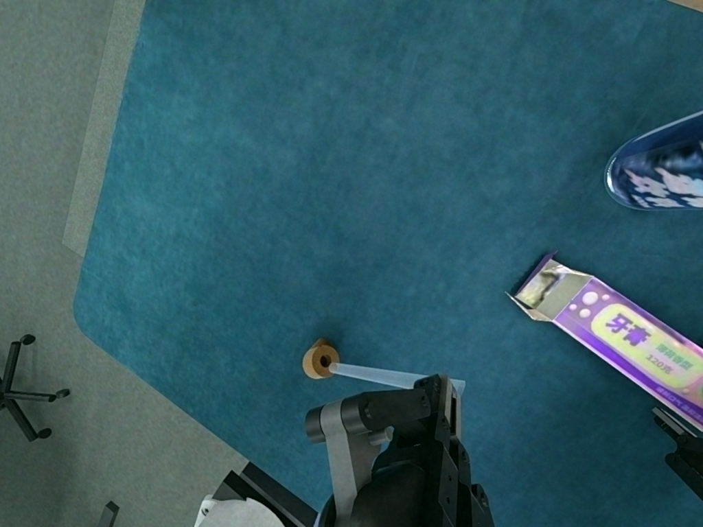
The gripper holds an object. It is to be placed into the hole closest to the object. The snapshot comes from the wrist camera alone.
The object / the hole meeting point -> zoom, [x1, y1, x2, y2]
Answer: [280, 320, 380, 420]
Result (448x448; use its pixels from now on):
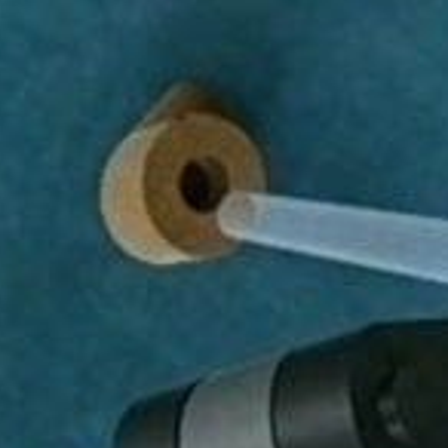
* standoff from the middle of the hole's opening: 10.1 mm
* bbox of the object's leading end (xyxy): [217, 191, 256, 237]
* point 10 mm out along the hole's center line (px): (221, 179)
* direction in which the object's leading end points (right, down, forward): [-0.47, 0.23, 0.85]
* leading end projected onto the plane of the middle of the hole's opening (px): (219, 217)

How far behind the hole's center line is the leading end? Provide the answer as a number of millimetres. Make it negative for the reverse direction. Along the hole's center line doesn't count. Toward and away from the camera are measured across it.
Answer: +2.6

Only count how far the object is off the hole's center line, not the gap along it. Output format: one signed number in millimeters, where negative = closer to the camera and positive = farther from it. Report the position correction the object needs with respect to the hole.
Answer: -2.6

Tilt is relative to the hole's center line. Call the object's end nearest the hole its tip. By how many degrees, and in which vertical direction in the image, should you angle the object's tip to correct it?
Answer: 7.9° down

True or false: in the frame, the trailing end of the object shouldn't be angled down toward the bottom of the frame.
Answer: True
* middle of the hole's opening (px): (204, 183)

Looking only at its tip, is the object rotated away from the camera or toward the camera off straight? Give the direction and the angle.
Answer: Away from the camera, 3.3°

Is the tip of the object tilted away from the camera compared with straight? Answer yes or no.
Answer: yes
